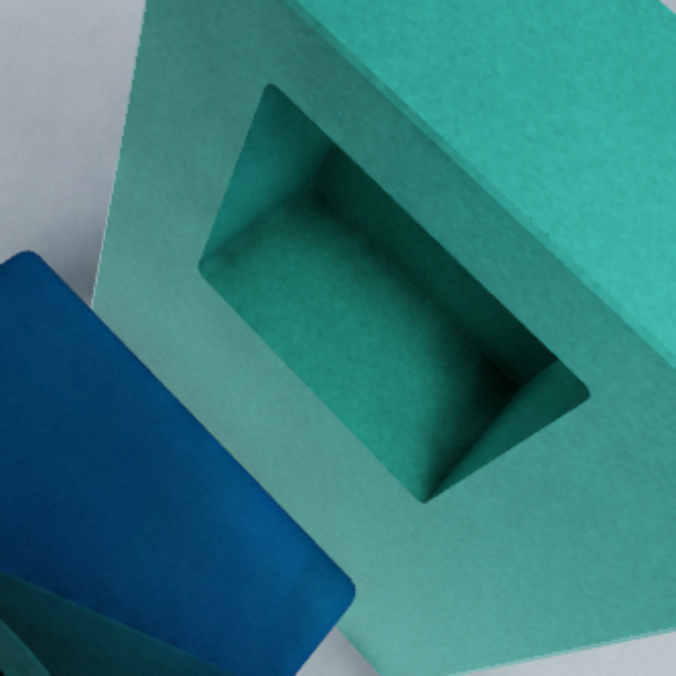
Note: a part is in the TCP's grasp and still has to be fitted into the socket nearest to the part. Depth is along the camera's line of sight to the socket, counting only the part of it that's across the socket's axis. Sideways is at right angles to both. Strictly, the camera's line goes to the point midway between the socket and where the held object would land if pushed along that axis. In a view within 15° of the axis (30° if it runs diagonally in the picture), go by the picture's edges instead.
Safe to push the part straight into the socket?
Not yet. Move the part 2.5 mm down in the image and 5.3 mm towards the camera. Then guide it straight in.
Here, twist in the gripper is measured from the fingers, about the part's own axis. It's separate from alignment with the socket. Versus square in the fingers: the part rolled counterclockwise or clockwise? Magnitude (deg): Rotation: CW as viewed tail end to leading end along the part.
0 degrees
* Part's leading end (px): (159, 474)
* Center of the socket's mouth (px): (355, 320)
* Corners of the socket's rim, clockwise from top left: (268, 77), (596, 394), (422, 505), (196, 270)
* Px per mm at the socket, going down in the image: 7.2
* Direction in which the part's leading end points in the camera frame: [0.62, -0.51, 0.59]
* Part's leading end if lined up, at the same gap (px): (181, 482)
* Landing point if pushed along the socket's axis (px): (330, 319)
